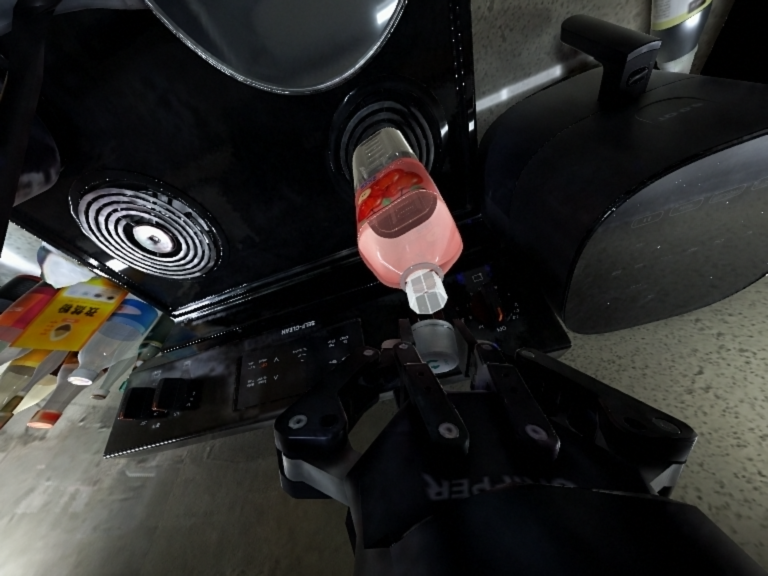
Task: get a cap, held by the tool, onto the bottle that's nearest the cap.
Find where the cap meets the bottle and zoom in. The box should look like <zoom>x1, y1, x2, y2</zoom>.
<zoom>370, 260, 480, 370</zoom>
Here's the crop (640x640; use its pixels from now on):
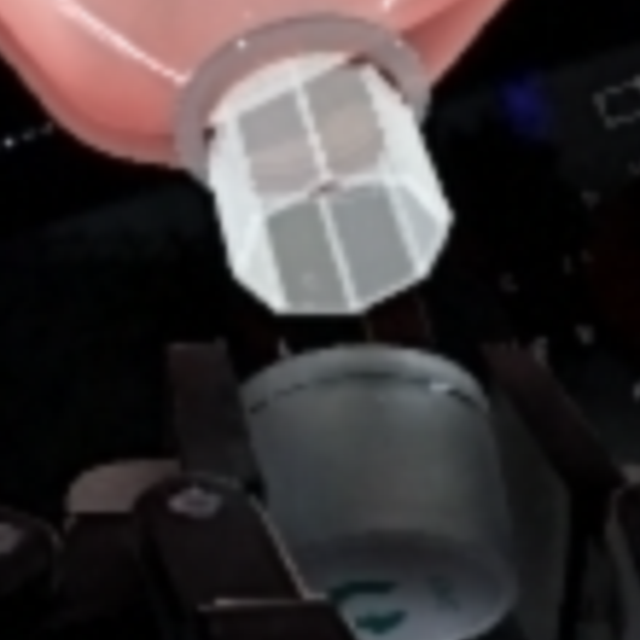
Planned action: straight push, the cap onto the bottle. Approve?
Not yet. Swing the cap's tail end 6 deg to the right, pivoting on its leading end. Shift the cap 4.5 mm to the right and 14.2 mm nearer to the camera. Then slide it straight on.
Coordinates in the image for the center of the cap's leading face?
[352, 420]
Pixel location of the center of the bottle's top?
[340, 248]
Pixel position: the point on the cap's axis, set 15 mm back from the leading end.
[370, 535]
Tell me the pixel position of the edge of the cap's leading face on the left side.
[222, 441]
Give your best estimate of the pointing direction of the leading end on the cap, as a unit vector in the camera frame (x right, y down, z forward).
[0.00, -0.73, 0.69]
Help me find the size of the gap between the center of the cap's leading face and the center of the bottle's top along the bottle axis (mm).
14.0
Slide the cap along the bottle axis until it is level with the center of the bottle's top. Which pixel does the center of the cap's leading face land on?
[325, 326]
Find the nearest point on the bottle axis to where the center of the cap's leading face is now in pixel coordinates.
[370, 343]
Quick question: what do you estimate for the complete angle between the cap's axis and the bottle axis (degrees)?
6
